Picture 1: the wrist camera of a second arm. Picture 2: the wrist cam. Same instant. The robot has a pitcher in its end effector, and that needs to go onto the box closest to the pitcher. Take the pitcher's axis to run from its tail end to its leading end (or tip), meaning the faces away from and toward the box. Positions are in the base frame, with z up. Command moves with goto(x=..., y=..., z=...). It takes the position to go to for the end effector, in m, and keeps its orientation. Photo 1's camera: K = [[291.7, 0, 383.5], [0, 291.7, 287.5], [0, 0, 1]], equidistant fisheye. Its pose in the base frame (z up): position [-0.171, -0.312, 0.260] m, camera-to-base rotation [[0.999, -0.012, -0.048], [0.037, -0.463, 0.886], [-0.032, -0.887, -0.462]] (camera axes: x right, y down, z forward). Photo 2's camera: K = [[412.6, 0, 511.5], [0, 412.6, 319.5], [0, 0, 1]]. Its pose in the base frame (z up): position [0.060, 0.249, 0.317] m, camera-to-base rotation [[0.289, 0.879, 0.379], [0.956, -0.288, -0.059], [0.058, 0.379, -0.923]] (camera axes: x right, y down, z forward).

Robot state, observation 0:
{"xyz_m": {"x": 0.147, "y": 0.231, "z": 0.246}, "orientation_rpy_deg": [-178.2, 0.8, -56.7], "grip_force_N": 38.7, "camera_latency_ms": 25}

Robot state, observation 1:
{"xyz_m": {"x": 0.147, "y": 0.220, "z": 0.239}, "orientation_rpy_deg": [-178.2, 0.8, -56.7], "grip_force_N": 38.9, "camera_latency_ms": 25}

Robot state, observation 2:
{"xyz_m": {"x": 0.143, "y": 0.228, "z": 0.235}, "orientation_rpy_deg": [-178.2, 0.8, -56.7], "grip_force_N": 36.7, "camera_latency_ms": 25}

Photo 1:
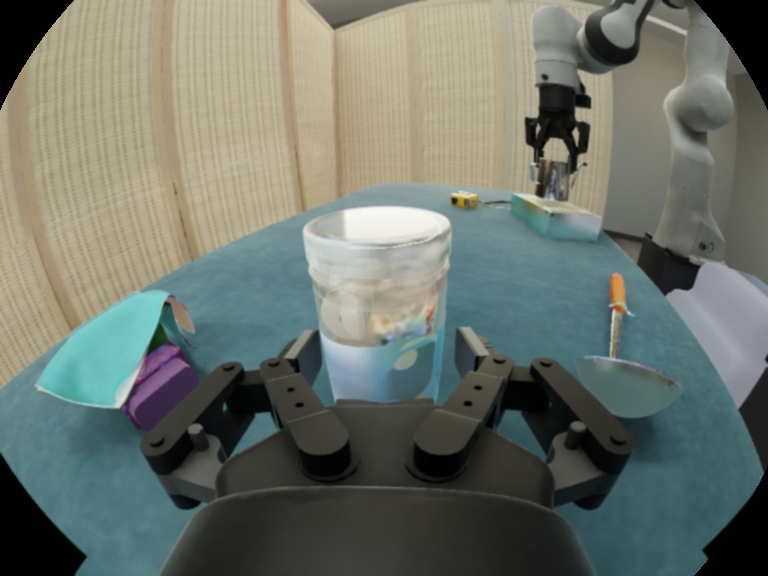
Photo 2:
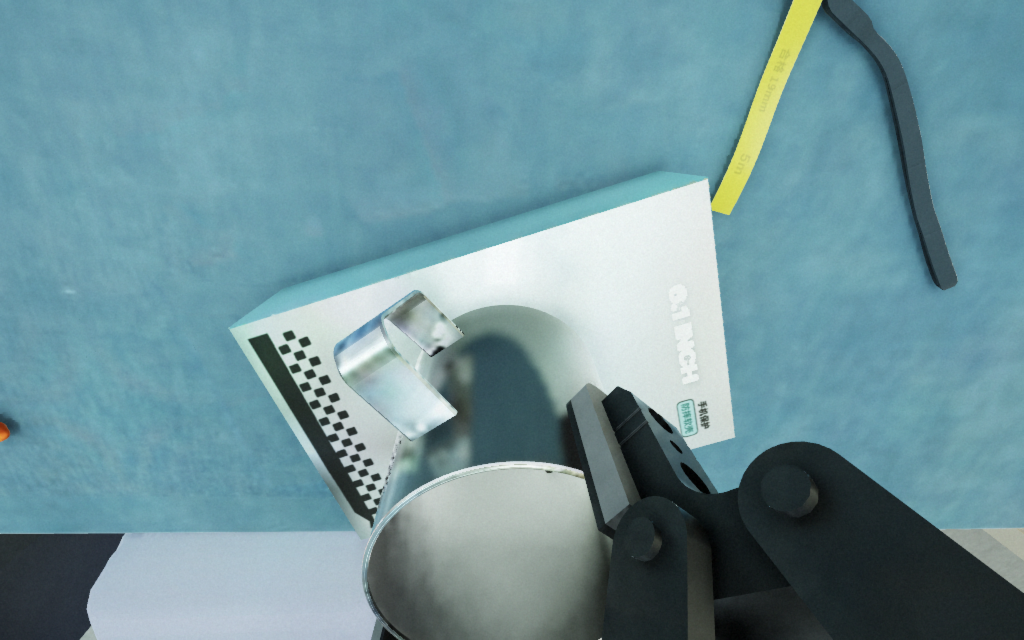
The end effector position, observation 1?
{"x": 0.147, "y": 0.220, "z": 0.239}
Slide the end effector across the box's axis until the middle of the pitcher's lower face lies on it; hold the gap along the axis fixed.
goto(x=0.150, y=0.227, z=0.235)
